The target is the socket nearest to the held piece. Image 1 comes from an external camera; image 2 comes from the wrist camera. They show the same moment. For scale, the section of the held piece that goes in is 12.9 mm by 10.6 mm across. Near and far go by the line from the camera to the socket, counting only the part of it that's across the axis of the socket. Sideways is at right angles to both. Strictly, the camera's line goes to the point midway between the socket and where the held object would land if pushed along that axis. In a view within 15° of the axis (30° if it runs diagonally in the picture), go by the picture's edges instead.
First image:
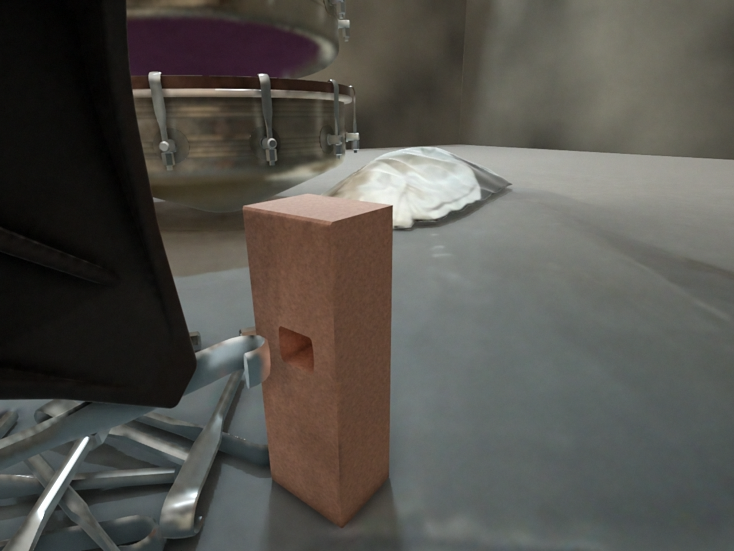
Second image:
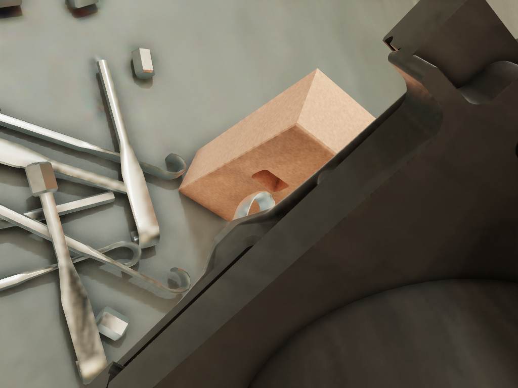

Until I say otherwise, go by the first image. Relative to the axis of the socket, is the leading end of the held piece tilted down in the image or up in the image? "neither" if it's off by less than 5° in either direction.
neither

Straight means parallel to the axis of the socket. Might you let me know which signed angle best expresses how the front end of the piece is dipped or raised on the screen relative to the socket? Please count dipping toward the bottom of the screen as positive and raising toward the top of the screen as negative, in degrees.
+4°

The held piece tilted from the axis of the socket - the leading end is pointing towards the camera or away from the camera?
towards

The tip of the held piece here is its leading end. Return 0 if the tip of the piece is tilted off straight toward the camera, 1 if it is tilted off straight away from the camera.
0

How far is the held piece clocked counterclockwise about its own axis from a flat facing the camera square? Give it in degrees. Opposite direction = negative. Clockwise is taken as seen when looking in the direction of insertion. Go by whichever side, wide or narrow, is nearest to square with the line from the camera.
-32
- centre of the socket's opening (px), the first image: (295,350)
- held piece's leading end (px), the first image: (266,352)
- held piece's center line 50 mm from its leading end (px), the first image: (62,442)
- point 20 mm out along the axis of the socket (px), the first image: (241,380)
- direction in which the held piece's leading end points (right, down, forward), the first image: [0.66, -0.23, 0.72]
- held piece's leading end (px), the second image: (263,194)
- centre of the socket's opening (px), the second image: (270,181)
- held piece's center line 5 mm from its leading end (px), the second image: (258,204)
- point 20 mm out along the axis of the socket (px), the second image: (255,220)
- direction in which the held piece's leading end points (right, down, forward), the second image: [0.36, -0.79, 0.50]
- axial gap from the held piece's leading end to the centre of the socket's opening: 9 mm
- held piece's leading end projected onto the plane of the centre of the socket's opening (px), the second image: (270,177)
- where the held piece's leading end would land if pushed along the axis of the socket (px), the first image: (290,339)

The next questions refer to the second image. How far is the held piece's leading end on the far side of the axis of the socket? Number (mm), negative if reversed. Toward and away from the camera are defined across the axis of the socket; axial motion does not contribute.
-3

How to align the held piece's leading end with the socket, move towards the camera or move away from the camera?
away
